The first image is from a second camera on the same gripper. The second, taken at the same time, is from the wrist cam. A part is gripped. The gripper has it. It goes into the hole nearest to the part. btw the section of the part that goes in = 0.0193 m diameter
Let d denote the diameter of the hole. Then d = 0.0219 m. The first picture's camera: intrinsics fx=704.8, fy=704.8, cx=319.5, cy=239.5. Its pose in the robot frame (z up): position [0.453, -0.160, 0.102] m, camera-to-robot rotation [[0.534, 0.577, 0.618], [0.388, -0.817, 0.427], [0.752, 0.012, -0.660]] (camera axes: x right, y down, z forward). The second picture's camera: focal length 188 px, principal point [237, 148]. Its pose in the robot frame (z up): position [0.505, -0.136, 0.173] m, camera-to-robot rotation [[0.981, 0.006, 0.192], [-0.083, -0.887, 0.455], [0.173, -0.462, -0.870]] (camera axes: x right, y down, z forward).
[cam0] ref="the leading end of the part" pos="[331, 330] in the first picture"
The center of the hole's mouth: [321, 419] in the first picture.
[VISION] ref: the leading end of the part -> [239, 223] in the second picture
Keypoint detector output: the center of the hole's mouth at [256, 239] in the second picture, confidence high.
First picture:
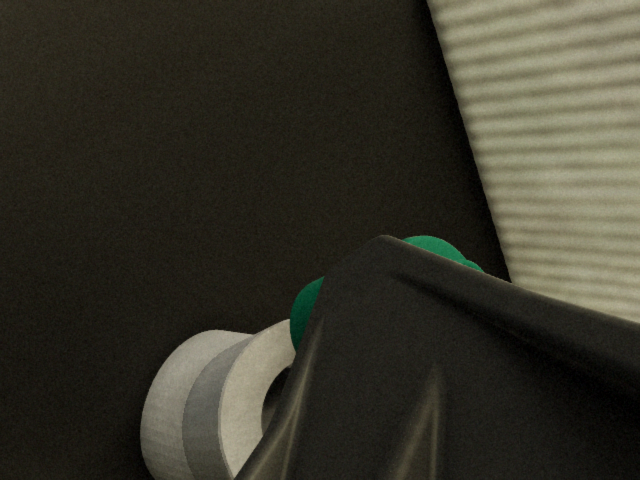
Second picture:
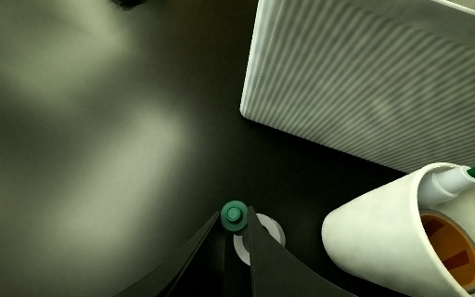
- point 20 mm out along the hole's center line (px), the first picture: [375, 412]
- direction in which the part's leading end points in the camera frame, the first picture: [-0.59, 0.28, 0.76]
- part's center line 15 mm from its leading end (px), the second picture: [236, 218]
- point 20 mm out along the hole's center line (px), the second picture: [248, 239]
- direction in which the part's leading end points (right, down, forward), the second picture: [0.16, 0.55, 0.82]
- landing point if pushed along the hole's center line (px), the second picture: [244, 224]
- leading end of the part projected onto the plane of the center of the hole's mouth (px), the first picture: [307, 340]

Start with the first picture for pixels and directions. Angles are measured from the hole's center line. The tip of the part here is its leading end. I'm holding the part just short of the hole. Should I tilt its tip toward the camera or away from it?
Away from the camera.

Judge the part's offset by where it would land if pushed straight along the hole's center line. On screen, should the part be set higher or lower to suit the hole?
lower

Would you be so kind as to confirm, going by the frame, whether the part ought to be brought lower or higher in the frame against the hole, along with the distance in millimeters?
Lower, 13.7 mm

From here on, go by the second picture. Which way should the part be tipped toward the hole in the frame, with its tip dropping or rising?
rising

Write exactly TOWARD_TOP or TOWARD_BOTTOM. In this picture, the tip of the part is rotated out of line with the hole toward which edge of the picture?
TOWARD_BOTTOM
